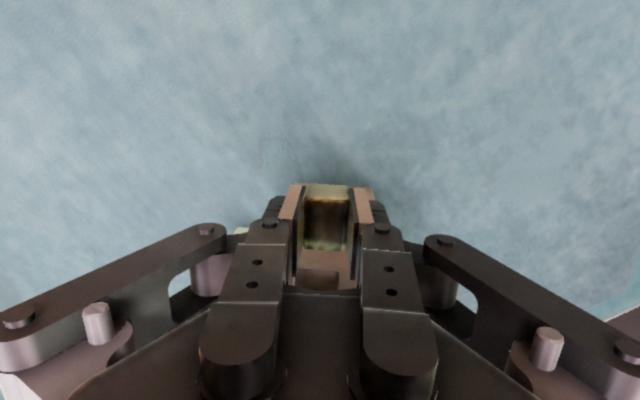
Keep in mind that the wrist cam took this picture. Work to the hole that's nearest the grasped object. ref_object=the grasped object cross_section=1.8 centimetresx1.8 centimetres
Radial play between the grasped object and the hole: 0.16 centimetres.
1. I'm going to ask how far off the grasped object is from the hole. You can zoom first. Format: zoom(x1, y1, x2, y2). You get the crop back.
zoom(220, 140, 420, 340)
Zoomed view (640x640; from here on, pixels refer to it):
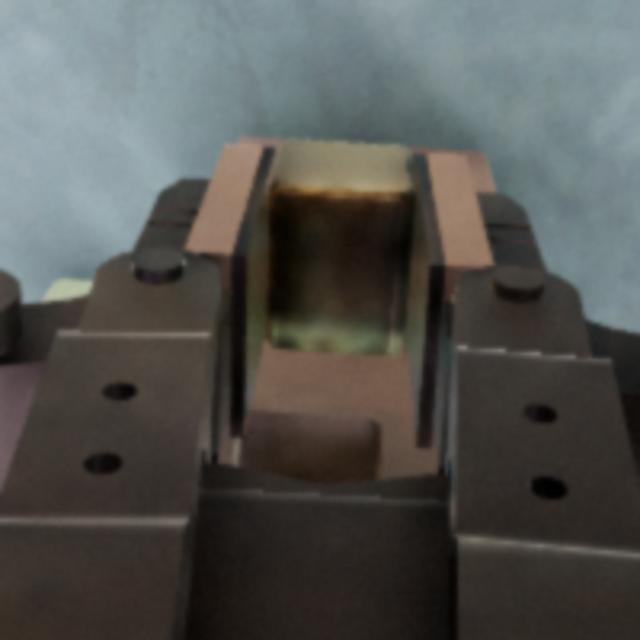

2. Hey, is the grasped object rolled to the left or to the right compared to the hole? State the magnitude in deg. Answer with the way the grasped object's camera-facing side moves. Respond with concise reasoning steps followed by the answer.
Across its leading end, its midline runs from [269, 318] to [402, 327]
Matched to the hole, that would run from [269, 319] to [402, 326]
So it's rolled about 1° to the left
Answer: left, 1°

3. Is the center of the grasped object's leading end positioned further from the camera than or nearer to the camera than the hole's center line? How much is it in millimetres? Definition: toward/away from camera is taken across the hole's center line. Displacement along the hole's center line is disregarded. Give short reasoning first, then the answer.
Leading end at [336, 322], hole at [308, 453]
Gap along the axis ≈ 22.5 mm
Pushed straight in, it lands at [326, 464]
Its miss has a component of 10.0 px nearer to the camera
Scale that way ≈ 3.97 px/mm
Offset = 10.0 / 3.97 = 2.5 mm
Answer: nearer, 2.5 mm
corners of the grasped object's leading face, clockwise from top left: [275, 288], [402, 296], [403, 360], [263, 351]
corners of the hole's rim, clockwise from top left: [241, 409], [381, 419], [383, 502], [226, 492]
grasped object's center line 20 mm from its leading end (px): [343, 185]
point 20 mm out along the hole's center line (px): [316, 329]
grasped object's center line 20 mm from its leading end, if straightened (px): [346, 184]
